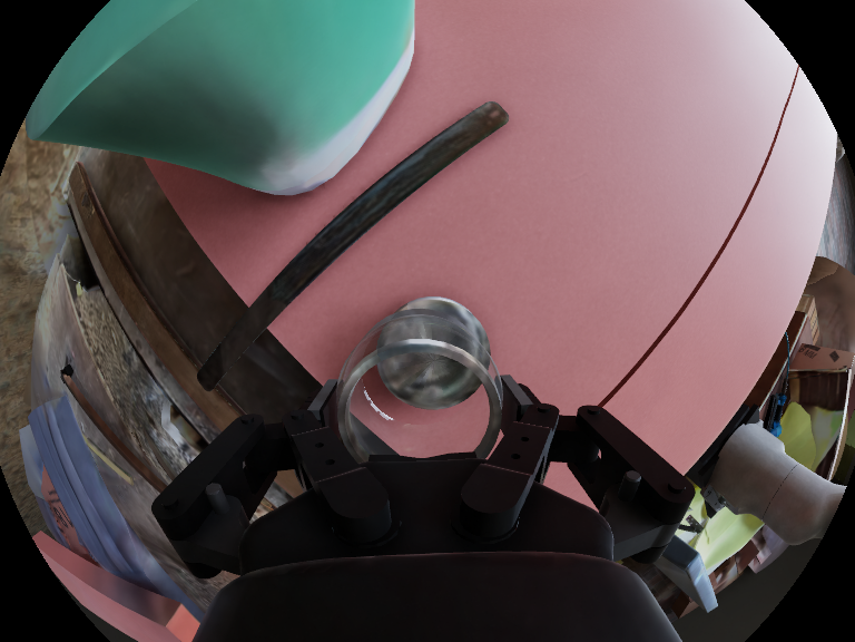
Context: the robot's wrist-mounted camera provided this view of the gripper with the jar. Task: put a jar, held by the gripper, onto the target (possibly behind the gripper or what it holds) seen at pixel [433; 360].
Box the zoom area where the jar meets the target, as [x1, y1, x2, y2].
[340, 320, 530, 510]
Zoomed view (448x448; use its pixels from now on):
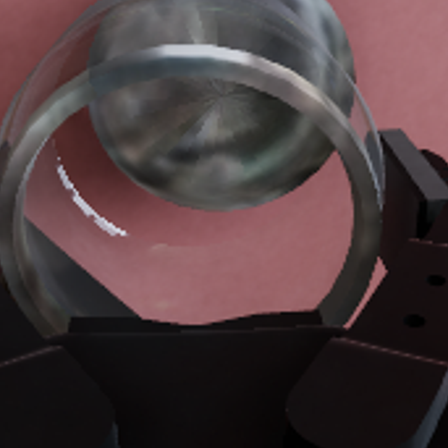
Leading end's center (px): (188, 125)
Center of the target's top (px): (220, 94)
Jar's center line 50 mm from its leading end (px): (188, 213)
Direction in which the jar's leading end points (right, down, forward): [-0.02, -0.16, 0.99]
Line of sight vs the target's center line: 17°
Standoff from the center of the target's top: 0.4 cm
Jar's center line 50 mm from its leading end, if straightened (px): (184, 216)
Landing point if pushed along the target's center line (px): (188, 120)
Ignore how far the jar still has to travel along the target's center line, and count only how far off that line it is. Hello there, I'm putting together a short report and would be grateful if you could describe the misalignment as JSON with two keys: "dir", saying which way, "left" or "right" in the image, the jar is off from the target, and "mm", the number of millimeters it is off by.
{"dir": "left", "mm": 8}
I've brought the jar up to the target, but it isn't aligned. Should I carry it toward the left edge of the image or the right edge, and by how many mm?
The right edge, 8 mm
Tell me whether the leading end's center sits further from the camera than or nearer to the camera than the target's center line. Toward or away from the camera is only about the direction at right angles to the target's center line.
Further
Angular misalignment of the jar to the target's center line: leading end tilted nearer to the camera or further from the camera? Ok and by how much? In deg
Further, 1°
